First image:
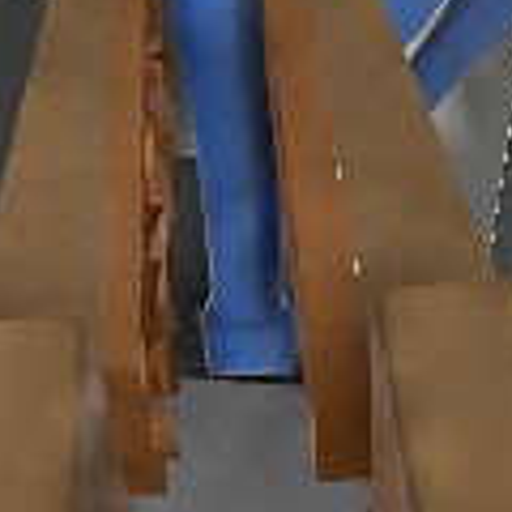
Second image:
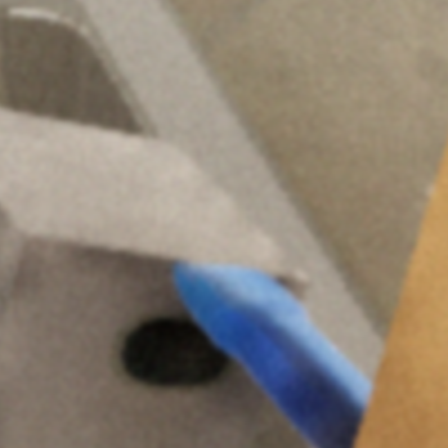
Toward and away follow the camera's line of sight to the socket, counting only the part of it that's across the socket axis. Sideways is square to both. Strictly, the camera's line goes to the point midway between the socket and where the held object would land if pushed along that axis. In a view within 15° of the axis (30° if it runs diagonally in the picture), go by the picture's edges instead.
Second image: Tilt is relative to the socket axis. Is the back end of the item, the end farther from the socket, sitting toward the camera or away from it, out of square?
Away from it

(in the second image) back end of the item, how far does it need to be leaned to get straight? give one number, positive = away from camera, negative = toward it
-13°

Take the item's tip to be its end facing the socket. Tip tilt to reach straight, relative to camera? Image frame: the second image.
13° away from the camera.

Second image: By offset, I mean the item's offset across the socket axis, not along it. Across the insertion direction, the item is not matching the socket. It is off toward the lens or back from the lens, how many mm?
Toward the lens, 4.7 mm.

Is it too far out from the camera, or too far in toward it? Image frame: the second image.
Too far in toward the camera, 4.7 mm.

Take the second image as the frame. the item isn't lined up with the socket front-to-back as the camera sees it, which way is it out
forward, toward the camera

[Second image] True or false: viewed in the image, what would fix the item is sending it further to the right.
False

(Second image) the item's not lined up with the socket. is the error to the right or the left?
to the right

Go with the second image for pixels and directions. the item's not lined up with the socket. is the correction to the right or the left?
to the left

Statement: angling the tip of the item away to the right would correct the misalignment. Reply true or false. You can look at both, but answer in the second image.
true
